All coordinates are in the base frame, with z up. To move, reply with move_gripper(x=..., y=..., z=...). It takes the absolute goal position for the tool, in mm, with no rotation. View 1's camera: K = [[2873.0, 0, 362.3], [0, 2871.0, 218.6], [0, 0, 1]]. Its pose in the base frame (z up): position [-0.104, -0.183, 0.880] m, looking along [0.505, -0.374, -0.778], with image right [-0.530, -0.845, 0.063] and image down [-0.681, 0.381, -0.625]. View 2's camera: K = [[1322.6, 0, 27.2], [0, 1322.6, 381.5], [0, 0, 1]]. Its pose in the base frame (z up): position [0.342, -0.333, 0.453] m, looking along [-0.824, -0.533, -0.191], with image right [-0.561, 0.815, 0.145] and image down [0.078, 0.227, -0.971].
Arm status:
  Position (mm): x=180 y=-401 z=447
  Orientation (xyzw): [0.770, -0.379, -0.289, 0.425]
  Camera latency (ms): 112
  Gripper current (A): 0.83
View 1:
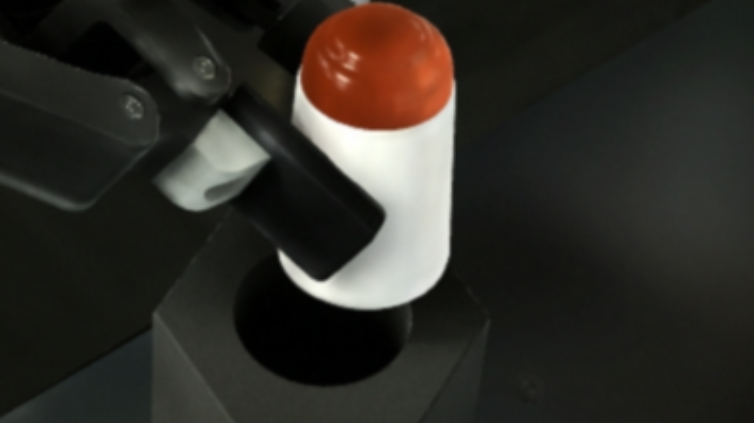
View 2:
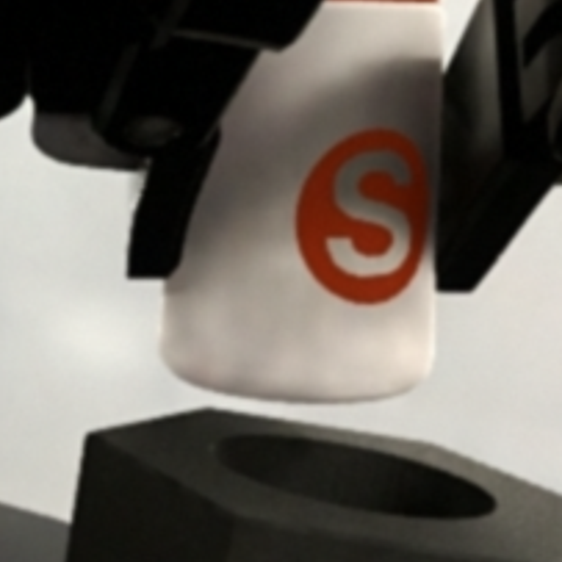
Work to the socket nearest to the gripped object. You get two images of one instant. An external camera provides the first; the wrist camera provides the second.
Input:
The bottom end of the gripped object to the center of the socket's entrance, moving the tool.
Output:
move_gripper(x=178, y=-391, z=436)
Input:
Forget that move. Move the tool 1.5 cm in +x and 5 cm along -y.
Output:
move_gripper(x=195, y=-451, z=447)
